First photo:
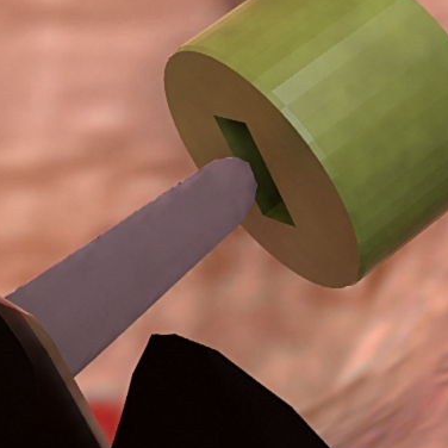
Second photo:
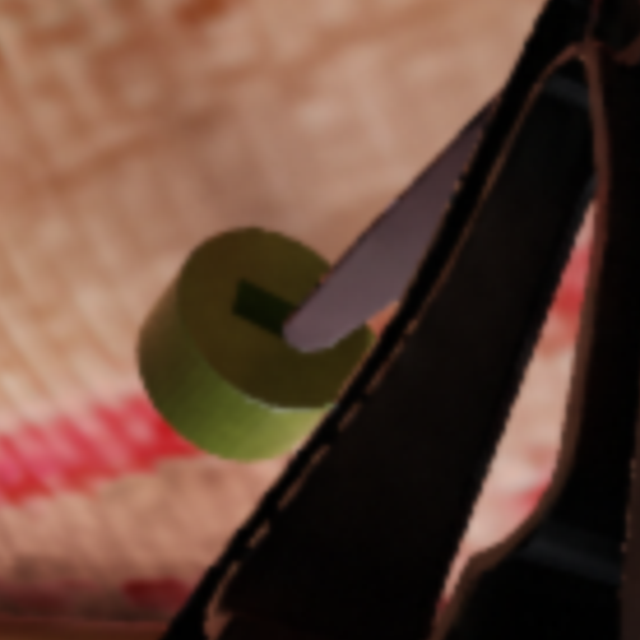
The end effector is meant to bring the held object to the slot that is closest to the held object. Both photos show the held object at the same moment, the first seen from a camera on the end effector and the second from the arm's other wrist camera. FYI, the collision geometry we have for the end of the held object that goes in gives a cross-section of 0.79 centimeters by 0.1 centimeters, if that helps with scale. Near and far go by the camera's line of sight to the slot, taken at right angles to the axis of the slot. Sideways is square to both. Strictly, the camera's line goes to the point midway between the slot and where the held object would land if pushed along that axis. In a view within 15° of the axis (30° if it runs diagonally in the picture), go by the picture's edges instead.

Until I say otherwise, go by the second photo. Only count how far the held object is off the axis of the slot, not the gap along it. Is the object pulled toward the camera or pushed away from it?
pulled

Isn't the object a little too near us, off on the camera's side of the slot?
Yes

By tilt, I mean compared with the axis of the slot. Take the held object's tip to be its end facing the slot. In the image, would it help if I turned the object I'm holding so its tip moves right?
Yes

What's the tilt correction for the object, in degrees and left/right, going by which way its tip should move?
5° right

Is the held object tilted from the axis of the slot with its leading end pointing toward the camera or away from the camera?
Away

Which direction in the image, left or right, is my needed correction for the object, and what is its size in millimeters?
Left, 4 mm

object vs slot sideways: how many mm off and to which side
4 mm, right

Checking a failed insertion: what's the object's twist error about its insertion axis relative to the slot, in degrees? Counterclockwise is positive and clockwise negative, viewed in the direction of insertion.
6°

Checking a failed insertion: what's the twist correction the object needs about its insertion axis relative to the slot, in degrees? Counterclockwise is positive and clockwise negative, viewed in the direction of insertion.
-6°
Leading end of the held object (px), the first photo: (253,171)
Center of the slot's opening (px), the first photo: (254,171)
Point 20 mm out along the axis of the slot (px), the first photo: (93,290)
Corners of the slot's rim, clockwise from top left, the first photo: (211,112), (245,122), (298,230), (263,215)
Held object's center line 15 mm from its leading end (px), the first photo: (131,261)
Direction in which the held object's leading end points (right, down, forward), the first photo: [0.79, -0.52, 0.32]
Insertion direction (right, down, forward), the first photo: [0.80, -0.56, 0.21]
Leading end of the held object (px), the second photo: (294,344)
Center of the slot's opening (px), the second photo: (277,316)
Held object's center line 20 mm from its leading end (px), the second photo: (368,285)
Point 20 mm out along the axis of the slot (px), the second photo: (343,240)
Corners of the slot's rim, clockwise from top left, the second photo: (240,278), (323,320), (314,354), (229,312)
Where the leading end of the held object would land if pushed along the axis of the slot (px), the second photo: (287,351)
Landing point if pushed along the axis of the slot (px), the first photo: (271,159)
